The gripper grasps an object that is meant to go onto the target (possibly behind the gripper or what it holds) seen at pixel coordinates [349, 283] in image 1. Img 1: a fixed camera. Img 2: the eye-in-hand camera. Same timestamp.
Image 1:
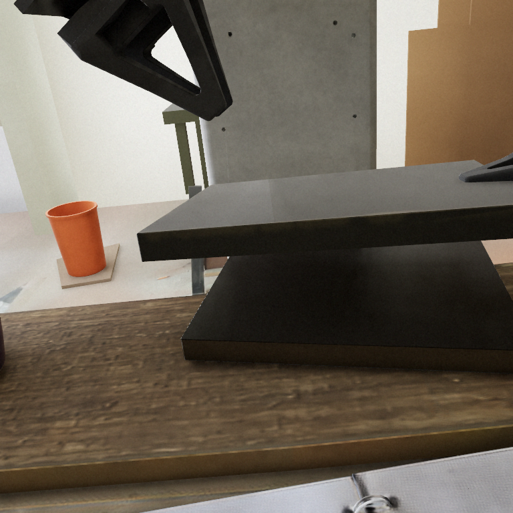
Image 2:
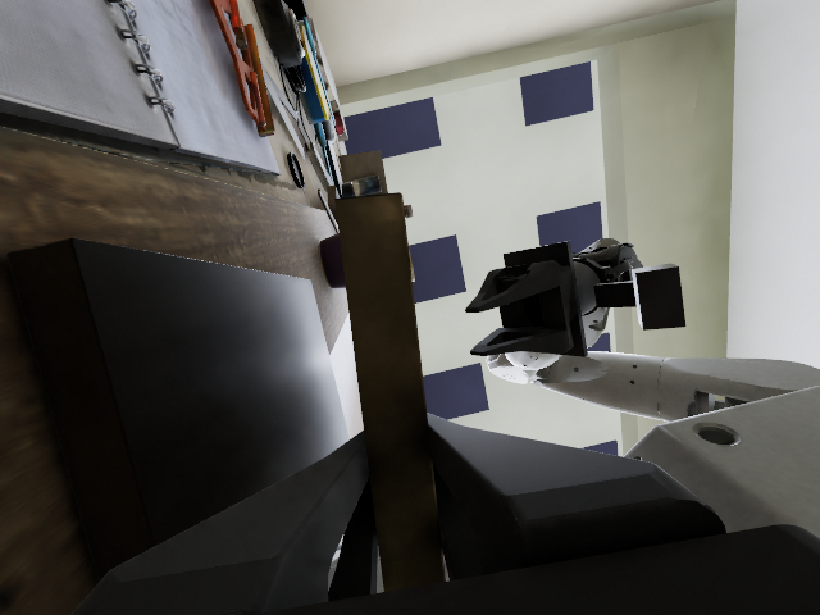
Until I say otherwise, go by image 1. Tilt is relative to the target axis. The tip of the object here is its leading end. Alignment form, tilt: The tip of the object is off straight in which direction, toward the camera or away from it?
The tip is off straight by 6.7° toward the camera.

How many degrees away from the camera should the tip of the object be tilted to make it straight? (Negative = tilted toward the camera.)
6.7°

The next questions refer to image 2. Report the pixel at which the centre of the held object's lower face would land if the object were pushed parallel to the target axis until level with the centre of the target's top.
(299,402)

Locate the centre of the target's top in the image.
(291,400)

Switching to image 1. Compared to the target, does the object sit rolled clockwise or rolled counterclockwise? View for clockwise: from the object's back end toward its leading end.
counterclockwise

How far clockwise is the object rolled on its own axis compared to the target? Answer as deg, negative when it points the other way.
-1.9

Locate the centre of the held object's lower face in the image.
(333,215)

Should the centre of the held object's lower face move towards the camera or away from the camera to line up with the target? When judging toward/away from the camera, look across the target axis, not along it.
towards

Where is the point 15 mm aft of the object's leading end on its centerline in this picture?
(332,192)

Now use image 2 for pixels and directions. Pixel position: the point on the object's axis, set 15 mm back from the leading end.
(407,379)

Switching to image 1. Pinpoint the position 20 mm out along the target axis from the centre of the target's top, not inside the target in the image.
(349,255)

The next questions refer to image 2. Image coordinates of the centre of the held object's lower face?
(380,383)

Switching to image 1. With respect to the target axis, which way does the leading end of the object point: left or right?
right

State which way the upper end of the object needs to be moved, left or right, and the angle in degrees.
Right, 2.4 degrees

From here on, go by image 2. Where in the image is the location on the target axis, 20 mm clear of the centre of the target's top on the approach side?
(328,392)

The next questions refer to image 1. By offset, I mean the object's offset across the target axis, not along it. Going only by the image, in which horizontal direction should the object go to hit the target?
Rightward

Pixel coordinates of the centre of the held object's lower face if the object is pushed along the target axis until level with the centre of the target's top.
(336,280)

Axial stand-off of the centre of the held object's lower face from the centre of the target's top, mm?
47 mm

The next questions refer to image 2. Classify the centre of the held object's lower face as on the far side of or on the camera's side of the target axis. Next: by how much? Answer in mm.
far side, 10 mm

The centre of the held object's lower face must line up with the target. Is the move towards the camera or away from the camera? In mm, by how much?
towards, 10 mm
